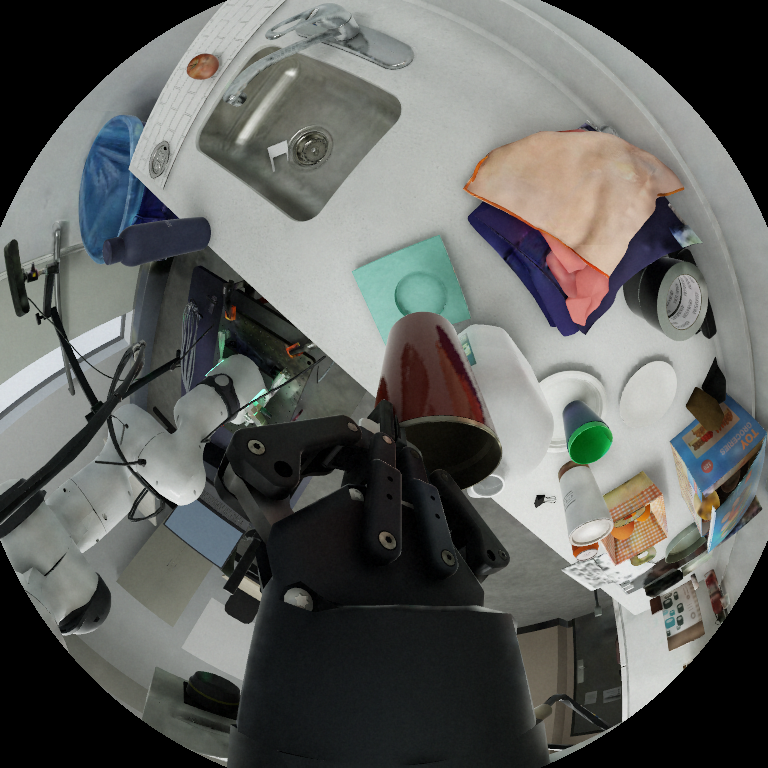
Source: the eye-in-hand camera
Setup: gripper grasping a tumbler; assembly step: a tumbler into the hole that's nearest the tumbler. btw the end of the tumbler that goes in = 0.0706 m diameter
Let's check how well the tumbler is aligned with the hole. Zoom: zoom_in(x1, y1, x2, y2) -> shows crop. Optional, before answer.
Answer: zoom_in(280, 170, 620, 510)
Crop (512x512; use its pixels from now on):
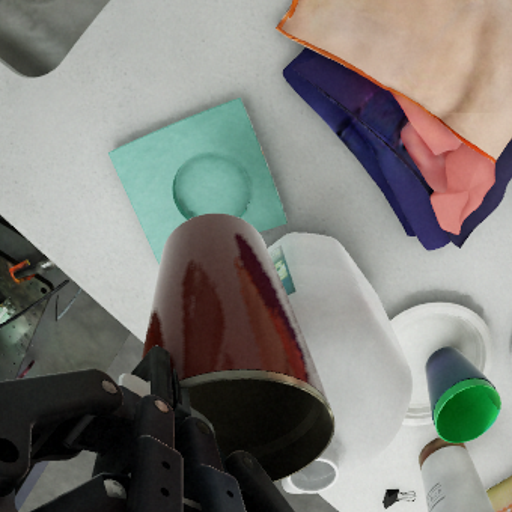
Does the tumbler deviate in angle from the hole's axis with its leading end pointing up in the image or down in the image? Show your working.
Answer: Leading end at [214, 258]
50 mm back along its center line: [219, 307]
If it were straight, that would be at [203, 289]
The difference has a component of 17.5 px down in the image
At about 1.62 px/mm, that's 17.5 / 1.62 = 10.8 mm
Its back end leans asin(10.8 / 50) = 12° that way, so its leading end points up in the image
Answer: up
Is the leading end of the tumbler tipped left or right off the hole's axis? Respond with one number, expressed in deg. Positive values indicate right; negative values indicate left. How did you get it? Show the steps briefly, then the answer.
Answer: Leading end at [214, 258]
50 mm back along its center line: [219, 307]
If it were straight, that would be at [203, 289]
The difference has a component of 17.1 px right
At about 1.79 px/mm, that's 17.1 / 1.79 = 9.6 mm
Its back end leans asin(9.6 / 50) = 11° that way, so its leading end points left
Answer: -11
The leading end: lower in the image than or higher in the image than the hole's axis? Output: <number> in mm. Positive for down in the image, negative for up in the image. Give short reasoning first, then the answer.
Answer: Leading end at [214, 258], hole at [211, 191]
Gap along the axis ≈ 145.2 mm
Pushed straight in, it lands at [232, 207]
Its miss has a component of 14.6 px down in the image
Scale that way ≈ 1.0 px/mm
Offset = 14.6 / 1.0 = 14.6 mm
Answer: 14.6
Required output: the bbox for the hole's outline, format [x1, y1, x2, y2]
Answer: [172, 152, 250, 229]
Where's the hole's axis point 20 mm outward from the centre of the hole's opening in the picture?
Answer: [208, 195]
